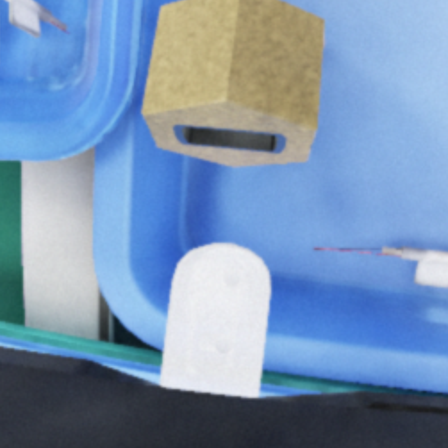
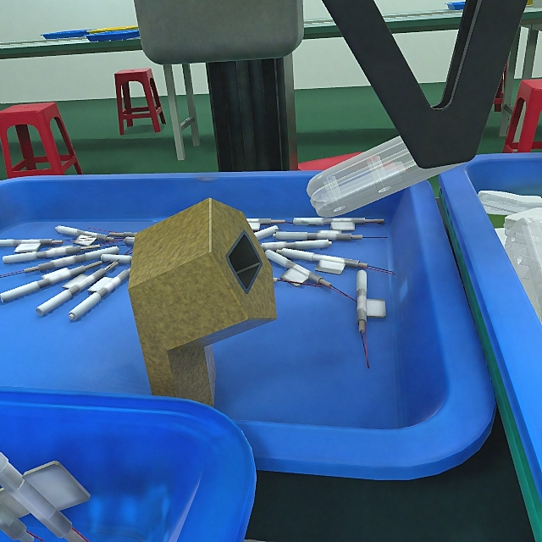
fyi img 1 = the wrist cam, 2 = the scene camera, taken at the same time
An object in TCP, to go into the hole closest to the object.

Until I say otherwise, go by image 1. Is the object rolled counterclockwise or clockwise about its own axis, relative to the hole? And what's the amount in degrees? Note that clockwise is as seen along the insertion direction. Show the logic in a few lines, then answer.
Across its leading end, its midline runs from (201, 240) to (250, 249)
Matched to the hole, that would run from (199, 242) to (253, 248)
So it's rolled about 27° clockwise
Final answer: Clockwise, 27 degrees
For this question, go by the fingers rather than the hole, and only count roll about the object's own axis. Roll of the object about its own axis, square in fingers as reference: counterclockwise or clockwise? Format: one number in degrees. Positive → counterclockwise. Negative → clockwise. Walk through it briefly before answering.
Across its leading end, its midline runs from (201, 240) to (250, 249)
Square in the fingers, that would run from (199, 242) to (252, 248)
So it's rolled about 23° clockwise
Final answer: -23
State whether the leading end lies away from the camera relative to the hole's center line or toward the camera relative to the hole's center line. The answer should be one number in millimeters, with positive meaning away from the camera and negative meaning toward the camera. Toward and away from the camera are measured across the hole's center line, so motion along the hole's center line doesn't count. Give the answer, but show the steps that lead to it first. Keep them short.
Image 1: leading end at (226, 245), hole at (229, 139)
Image 2: leading end at (312, 203), hole at (245, 260)
Let g be the gap along the axis, d the offset away from image 1's camera, and s the offset to the right in image 1
s ≈ 2.0 mm
In image 1 it looks 23.6 mm out along the axis: 0.94 g + 0.34 d = 23.6
In image 2 it looks -8.1 mm across the axis (down is positive): 0.98 d - 0.19 s = -8.1
Solving: g = 28.0 mm, d = -7.9 mm
Final answer: -7.9
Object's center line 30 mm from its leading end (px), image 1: (210, 378)
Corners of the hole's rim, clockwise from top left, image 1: (180, 126), (278, 135), (276, 152), (185, 143)
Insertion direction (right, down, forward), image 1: [0.11, -0.99, 0.11]
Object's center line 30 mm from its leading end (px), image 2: (404, 162)
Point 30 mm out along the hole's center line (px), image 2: (328, 224)
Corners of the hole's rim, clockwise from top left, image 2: (244, 232), (260, 262), (246, 290), (227, 257)
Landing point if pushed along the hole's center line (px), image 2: (236, 237)
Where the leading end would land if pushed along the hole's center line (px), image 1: (239, 129)
